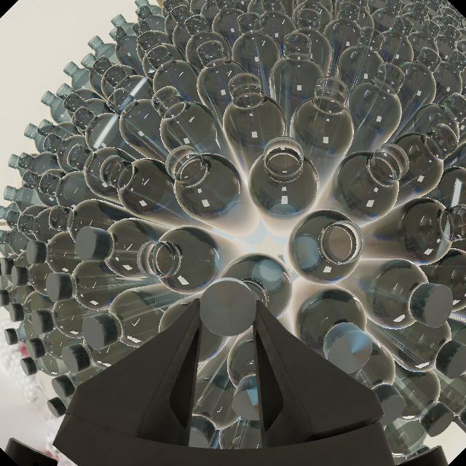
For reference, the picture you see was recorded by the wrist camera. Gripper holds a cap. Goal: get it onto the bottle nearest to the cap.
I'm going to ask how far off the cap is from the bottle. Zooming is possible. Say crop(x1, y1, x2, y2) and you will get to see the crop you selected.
crop(160, 250, 290, 380)
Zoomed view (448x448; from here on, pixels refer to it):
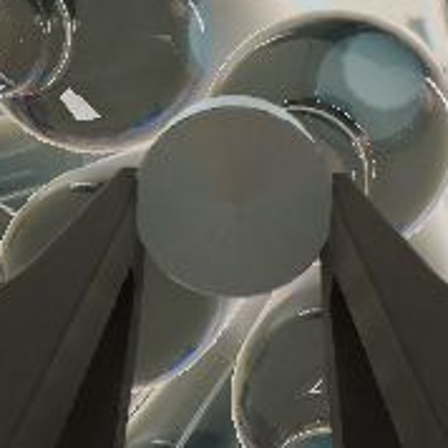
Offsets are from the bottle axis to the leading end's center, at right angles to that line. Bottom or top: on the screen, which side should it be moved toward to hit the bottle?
bottom
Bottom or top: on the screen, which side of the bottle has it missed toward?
top
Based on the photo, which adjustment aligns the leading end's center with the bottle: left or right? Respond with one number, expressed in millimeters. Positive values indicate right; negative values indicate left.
7.3
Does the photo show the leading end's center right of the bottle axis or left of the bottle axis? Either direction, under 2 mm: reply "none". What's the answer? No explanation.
Left
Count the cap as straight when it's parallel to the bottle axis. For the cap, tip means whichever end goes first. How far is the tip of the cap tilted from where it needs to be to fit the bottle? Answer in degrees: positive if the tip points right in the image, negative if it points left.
-13°
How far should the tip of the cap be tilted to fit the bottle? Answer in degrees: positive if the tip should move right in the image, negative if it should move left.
+13°
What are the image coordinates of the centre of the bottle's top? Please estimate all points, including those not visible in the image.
[287, 187]
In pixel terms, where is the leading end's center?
[234, 181]
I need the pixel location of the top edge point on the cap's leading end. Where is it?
[234, 94]
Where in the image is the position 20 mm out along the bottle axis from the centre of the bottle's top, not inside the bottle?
[262, 216]
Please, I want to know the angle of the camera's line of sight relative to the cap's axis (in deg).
12
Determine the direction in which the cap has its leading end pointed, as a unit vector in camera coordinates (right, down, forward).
[-0.02, 0.12, 0.99]
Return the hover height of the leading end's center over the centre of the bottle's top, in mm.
6.3
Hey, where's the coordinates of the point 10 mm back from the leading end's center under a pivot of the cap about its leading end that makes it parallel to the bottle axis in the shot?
[218, 194]
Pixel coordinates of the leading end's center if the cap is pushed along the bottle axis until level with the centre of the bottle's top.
[243, 174]
